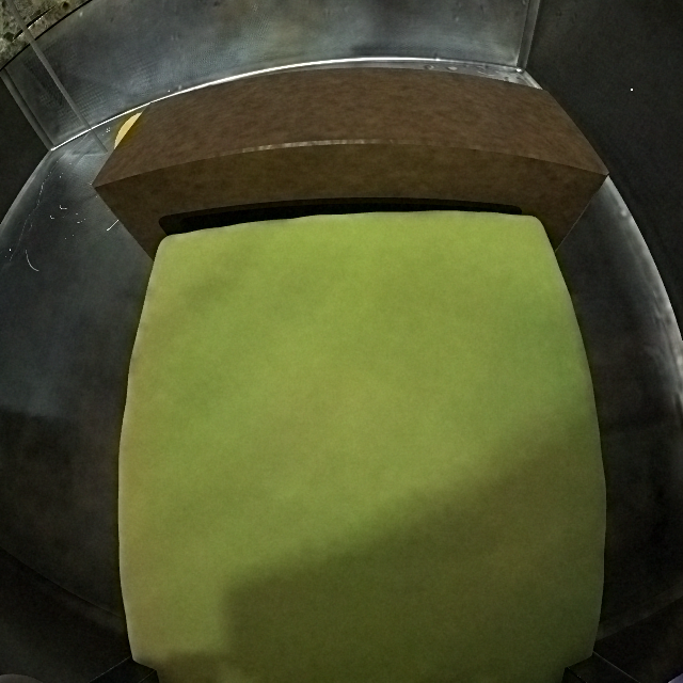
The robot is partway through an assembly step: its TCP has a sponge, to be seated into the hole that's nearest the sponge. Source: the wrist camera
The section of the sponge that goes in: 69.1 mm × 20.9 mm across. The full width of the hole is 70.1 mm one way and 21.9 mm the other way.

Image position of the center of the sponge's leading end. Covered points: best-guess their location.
(349, 245)

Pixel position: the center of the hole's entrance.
(336, 238)

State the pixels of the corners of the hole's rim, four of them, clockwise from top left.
(176, 218), (501, 209), (474, 267), (211, 271)

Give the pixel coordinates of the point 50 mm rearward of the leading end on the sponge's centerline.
(358, 542)

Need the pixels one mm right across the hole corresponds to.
4.4

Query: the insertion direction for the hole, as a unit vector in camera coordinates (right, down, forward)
[0.02, -0.93, 0.38]

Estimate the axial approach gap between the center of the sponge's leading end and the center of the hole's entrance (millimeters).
9.8 mm

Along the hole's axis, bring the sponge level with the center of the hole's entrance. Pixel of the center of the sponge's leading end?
(350, 208)

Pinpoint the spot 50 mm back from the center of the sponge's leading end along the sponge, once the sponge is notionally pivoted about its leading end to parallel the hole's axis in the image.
(345, 543)

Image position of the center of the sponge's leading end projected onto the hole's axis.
(335, 273)

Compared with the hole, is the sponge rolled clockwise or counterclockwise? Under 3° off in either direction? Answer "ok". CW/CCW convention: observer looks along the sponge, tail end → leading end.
ok

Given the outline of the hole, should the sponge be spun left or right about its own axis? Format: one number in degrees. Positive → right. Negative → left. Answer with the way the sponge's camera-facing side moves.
1

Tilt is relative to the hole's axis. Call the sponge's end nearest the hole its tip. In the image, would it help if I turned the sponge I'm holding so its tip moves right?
Yes

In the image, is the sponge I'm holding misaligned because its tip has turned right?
No

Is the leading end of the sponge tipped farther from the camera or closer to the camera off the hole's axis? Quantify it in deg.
0°

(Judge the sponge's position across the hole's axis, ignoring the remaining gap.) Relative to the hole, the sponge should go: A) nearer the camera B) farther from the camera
B

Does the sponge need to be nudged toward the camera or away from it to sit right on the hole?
Away from it

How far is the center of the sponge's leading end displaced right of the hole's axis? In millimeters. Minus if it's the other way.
2.7

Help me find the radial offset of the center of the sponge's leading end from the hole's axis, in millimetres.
10.1 mm
